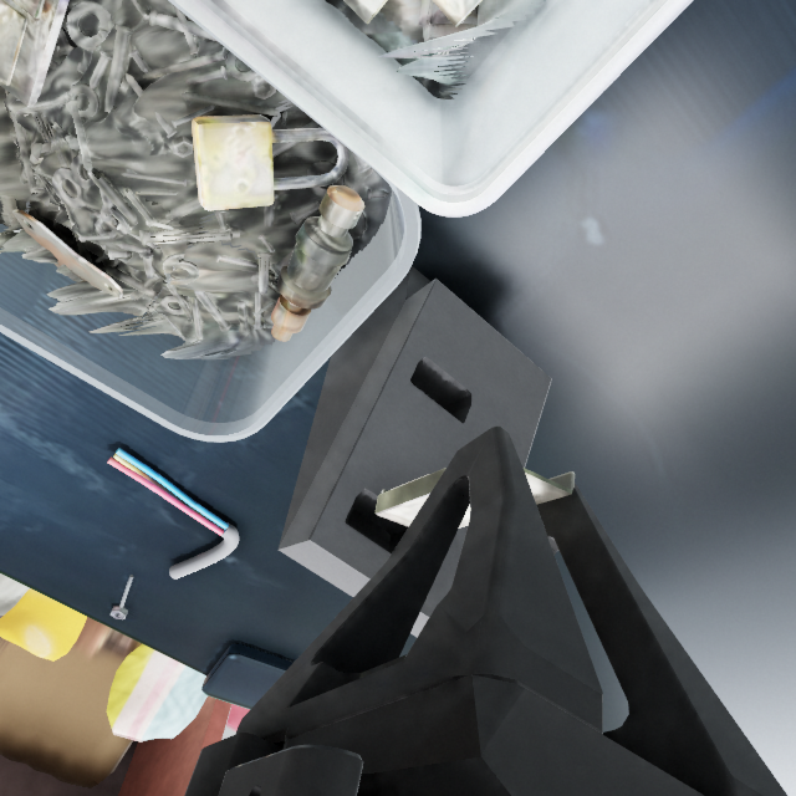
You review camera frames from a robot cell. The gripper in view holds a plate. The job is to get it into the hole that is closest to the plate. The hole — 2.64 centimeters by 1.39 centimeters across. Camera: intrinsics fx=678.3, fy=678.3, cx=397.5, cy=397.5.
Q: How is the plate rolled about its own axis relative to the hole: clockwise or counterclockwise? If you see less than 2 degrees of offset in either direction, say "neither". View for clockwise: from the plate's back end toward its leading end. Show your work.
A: Across its leading end, its midline runs from (403, 525) to (407, 499)
Matched to the hole, that would run from (401, 524) to (410, 501)
So it's rolled about 13° counterclockwise
Answer: counterclockwise
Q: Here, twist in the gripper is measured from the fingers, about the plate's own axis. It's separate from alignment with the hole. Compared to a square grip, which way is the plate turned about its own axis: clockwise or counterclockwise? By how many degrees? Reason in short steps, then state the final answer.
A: Across its leading end, its midline runs from (403, 525) to (407, 499)
Square in the fingers, that would run from (401, 524) to (410, 501)
So it's rolled about 12° counterclockwise
Answer: 12 degrees counterclockwise
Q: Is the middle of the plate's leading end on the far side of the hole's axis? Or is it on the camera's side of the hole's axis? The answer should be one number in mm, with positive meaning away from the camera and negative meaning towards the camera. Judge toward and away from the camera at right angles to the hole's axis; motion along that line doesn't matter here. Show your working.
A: Leading end at (405, 512), hole at (385, 525)
Gap along the axis ≈ 20.7 mm
Pushed straight in, it lands at (368, 524)
Its miss has a component of 16.5 px towards the camera
Scale that way ≈ 2.67 px/mm
Offset = 16.5 / 2.67 = 6.2 mm
Answer: -6.2
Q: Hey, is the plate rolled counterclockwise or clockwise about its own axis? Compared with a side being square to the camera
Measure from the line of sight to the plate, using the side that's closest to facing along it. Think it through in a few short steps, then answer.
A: Across its leading end, its midline runs from (403, 525) to (407, 499)
Square to the camera, that would run from (410, 525) to (401, 499)
So it's rolled about 34° clockwise
Answer: clockwise
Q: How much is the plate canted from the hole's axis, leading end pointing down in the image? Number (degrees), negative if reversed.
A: +1
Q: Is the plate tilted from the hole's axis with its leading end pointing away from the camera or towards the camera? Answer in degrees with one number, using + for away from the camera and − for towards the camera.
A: 0
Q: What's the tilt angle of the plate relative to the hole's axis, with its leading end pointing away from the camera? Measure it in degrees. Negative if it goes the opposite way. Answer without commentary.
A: 0
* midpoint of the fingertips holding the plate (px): (516, 466)
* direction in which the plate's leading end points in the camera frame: [-0.56, 0.33, 0.76]
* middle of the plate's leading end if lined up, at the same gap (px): (424, 514)
